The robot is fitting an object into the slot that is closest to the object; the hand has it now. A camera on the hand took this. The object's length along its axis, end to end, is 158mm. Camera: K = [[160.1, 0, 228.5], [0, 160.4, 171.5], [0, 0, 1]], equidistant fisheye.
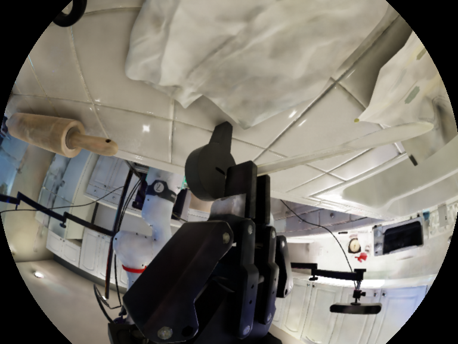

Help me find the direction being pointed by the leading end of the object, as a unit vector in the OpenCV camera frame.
[-0.76, 0.20, 0.62]

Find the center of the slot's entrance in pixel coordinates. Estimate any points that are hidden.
(220, 170)

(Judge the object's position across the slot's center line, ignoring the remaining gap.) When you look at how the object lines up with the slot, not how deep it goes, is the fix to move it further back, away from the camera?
No

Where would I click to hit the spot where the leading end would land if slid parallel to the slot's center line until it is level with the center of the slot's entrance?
(224, 178)

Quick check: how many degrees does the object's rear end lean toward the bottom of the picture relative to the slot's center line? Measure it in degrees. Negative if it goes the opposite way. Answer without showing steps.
-1

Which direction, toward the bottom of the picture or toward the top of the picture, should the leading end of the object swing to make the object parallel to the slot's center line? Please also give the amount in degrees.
Up, 1 deg

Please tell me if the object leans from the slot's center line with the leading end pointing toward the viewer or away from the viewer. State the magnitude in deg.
0 deg

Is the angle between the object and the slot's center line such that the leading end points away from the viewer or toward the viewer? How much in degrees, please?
0 deg

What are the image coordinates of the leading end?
(226, 178)

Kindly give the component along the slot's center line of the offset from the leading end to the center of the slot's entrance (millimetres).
2 mm
